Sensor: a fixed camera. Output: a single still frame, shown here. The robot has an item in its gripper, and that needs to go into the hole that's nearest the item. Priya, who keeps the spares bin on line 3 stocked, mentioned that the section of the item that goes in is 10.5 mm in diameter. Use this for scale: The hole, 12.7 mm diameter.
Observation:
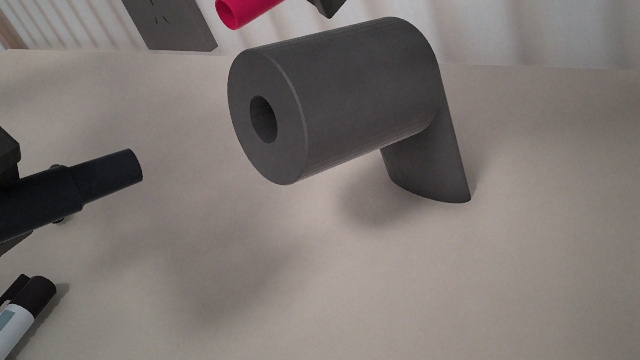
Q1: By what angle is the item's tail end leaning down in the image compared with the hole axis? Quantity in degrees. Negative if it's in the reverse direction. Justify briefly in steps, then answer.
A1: Leading end at [134, 165]
20 mm back along its center line: [41, 198]
If it were straight, that would be at [39, 195]
The difference has a component of 3.6 px down in the image
At about 4.97 px/mm, that's 3.6 / 4.97 = 0.7 mm
Its tail end leans asin(0.7 / 20) = 2° that way, so its leading end points up in the image
=> 2
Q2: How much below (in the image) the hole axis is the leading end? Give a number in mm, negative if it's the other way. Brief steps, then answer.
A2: Leading end at [134, 165], hole at [263, 119]
Gap along the axis ≈ 34.6 mm
Pushed straight in, it lands at [263, 123]
Its miss has a component of 3.4 px down in the image
Scale that way ≈ 3.95 px/mm
Offset = 3.4 / 3.95 = 0.9 mm
=> 0.9
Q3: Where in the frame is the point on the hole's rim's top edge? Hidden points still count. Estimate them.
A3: [255, 95]
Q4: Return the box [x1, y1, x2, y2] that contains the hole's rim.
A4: [249, 95, 277, 143]
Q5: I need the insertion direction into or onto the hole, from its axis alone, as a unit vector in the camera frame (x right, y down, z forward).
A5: [0.78, -0.32, 0.54]
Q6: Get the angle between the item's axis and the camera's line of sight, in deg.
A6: 73°
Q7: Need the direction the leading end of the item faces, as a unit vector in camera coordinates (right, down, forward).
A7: [0.76, -0.36, 0.55]
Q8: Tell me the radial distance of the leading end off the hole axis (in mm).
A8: 0.9 mm
